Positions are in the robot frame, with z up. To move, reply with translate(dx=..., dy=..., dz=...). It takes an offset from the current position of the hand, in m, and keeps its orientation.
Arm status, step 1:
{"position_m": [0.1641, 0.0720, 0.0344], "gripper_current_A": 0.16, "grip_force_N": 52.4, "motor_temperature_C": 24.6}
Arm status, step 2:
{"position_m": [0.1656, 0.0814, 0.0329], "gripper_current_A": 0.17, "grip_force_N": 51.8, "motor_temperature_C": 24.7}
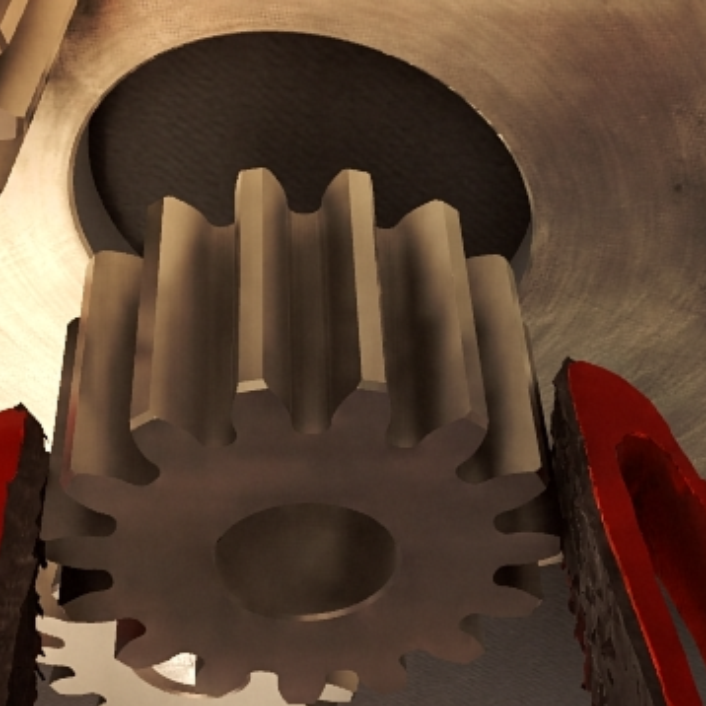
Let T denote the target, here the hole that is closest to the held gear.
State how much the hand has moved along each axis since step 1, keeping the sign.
[0.0015, 0.0094, -0.0015]
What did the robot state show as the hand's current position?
[0.1656, 0.0814, 0.0329]
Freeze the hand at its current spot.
translate(dx=0.0000, dy=0.0000, dz=0.0000)
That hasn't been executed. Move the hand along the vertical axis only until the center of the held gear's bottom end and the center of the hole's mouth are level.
translate(dx=0.0000, dy=0.0000, dz=-0.0262)
